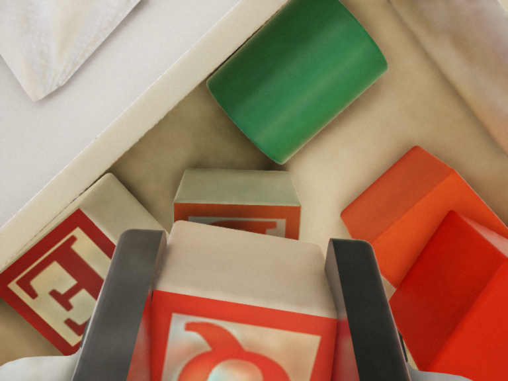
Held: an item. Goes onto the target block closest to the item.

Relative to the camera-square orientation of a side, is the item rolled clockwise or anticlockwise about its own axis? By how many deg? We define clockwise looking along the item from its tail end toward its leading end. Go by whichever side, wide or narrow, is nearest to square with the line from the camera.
Clockwise, 9°

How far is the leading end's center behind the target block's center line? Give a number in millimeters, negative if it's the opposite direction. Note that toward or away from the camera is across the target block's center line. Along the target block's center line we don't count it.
0.3

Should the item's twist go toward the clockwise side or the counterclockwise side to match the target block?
counterclockwise

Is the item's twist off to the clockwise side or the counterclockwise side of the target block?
clockwise

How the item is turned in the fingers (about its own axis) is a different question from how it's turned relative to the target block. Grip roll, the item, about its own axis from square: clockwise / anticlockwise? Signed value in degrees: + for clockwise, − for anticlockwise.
8

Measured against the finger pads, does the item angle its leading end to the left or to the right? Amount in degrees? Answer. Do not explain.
Left, 1°

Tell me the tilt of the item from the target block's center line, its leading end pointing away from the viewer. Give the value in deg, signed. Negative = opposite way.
0

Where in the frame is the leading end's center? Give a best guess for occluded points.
(235, 297)

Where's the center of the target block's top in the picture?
(235, 262)

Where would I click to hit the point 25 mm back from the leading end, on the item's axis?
(234, 370)

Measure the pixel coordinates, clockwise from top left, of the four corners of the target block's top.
(171, 200), (303, 204), (295, 319), (172, 317)

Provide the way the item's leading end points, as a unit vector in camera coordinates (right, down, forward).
[-0.02, -0.29, 0.96]

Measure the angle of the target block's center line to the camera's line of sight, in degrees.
25°

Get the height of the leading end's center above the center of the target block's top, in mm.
16.4 mm

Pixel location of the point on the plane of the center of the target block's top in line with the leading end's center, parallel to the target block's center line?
(236, 263)

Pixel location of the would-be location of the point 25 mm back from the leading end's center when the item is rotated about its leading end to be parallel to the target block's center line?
(234, 371)

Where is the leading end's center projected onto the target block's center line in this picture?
(235, 295)

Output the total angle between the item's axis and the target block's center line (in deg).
0°
